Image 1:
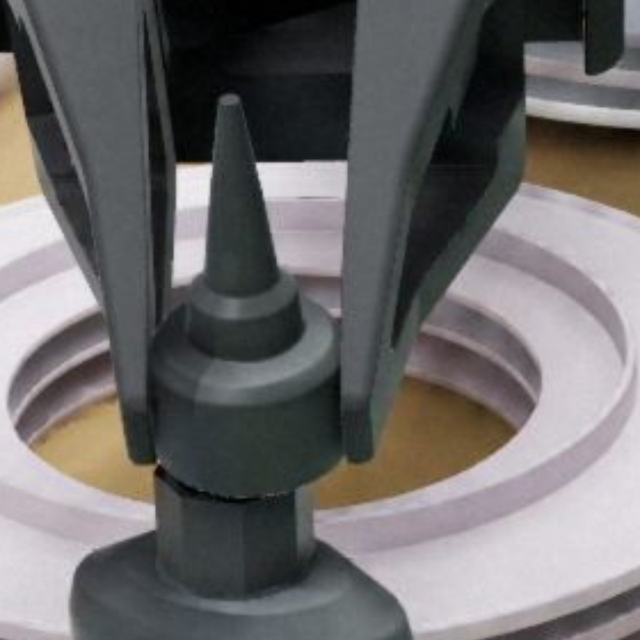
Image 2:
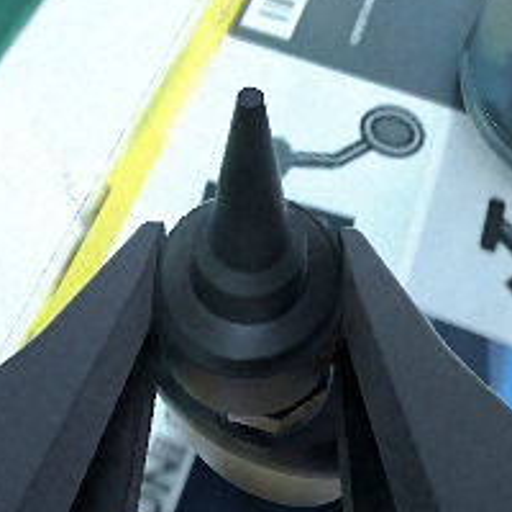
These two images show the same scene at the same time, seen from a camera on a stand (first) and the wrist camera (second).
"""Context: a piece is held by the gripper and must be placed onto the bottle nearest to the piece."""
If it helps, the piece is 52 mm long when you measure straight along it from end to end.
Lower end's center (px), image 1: (252, 439)
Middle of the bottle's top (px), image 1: (232, 465)
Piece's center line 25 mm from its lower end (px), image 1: (241, 281)
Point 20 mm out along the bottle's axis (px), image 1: (226, 330)
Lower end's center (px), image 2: (249, 321)
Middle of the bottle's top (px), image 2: (268, 343)
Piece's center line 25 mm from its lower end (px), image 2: (249, 237)
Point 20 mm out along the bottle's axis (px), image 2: (270, 305)
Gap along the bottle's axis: 5 mm
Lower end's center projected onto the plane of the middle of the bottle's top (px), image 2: (249, 330)
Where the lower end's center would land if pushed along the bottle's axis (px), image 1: (254, 472)
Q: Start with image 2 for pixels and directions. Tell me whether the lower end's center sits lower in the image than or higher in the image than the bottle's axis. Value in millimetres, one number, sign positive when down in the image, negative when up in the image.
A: -2
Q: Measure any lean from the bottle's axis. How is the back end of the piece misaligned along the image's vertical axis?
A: Tilted up
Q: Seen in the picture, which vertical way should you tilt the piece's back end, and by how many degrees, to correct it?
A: Down, 8°
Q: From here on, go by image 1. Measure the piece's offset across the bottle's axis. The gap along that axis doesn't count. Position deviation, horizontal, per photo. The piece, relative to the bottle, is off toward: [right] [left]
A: Right
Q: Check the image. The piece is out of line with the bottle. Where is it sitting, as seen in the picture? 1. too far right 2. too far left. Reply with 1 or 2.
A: 1
